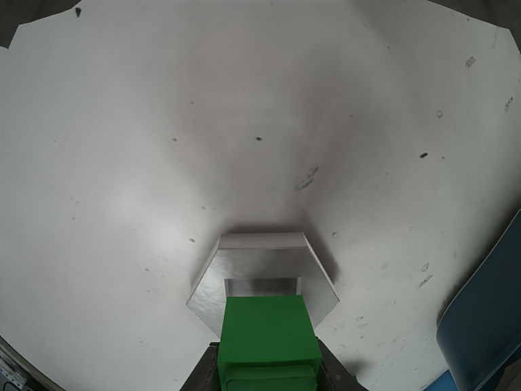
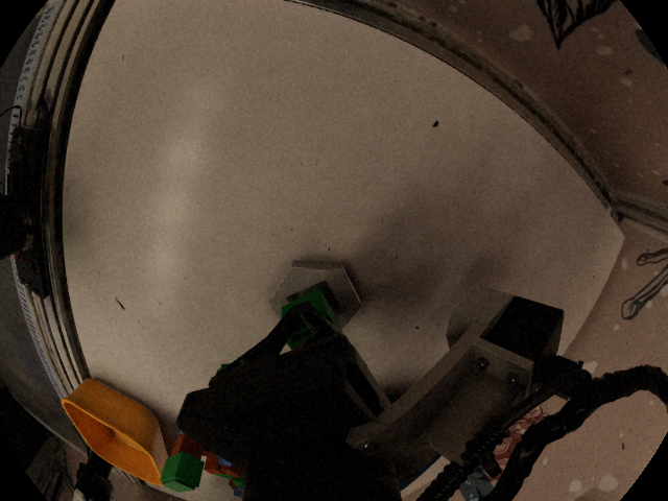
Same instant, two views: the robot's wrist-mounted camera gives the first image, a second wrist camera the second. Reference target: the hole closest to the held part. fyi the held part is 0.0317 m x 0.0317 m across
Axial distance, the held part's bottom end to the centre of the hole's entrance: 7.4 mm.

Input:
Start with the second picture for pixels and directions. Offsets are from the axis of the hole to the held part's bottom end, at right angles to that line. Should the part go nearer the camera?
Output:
Yes
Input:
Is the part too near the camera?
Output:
No
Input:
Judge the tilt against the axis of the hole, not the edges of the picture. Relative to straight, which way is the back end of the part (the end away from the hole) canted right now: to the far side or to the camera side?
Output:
Camera side
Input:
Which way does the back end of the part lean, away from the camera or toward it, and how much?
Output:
Toward the camera, 3 degrees.
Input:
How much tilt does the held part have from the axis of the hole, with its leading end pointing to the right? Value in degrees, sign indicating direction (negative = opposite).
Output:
-7
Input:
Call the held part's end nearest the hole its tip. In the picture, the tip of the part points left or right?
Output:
left
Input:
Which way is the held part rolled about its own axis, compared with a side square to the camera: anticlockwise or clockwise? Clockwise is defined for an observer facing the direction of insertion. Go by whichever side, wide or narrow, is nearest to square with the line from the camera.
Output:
anticlockwise
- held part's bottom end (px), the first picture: [264, 325]
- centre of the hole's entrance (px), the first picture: [263, 306]
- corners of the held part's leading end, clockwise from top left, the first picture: [226, 296], [302, 294], [297, 347], [231, 349]
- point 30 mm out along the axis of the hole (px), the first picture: [265, 358]
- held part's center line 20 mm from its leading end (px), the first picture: [267, 355]
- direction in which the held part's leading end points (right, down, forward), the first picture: [-0.03, -0.18, 0.98]
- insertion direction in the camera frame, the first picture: [-0.02, -0.31, 0.95]
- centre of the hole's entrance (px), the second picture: [315, 305]
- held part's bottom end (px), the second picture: [310, 313]
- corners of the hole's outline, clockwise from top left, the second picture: [285, 297], [325, 279], [343, 312], [306, 328]
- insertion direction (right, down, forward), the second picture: [-0.07, -0.35, 0.93]
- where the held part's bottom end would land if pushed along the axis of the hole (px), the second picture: [310, 308]
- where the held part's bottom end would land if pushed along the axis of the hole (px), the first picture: [264, 314]
